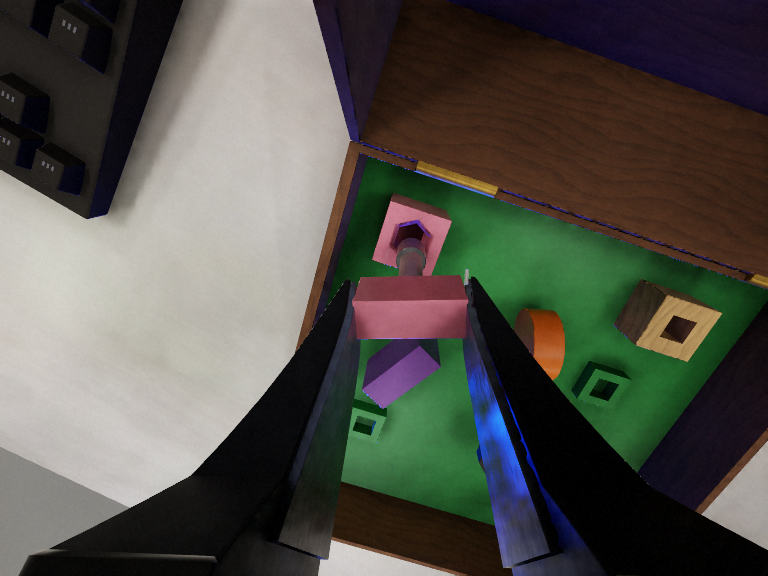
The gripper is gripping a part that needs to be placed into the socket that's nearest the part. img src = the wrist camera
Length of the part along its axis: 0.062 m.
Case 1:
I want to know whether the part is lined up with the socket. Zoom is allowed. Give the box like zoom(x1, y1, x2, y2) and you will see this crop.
zoom(380, 220, 480, 320)
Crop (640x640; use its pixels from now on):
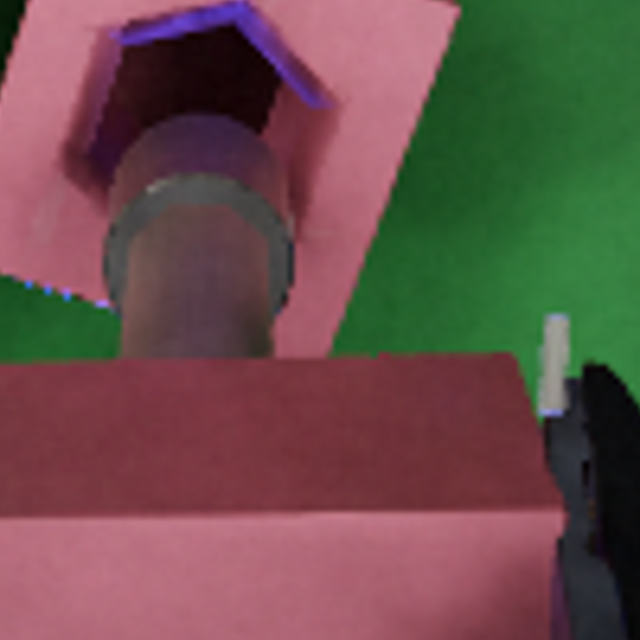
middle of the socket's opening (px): (198, 136)
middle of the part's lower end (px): (199, 198)
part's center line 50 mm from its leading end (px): (194, 520)
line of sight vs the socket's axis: 14°
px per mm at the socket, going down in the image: 15.2
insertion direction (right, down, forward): [0.07, -0.36, 0.93]
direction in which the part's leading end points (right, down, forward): [0.07, -0.38, 0.92]
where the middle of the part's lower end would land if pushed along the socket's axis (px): (199, 193)
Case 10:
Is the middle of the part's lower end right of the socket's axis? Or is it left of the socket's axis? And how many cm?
right, 0.02 cm
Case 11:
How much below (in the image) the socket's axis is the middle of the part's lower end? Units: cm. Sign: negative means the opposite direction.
0.38
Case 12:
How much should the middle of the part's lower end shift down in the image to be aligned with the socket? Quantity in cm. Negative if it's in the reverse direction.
-0.38
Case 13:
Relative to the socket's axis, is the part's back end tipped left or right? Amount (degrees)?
0°
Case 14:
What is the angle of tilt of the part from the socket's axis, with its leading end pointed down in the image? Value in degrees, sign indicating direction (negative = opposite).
-2
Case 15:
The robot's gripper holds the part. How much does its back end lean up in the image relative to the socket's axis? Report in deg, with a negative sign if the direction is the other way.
-2
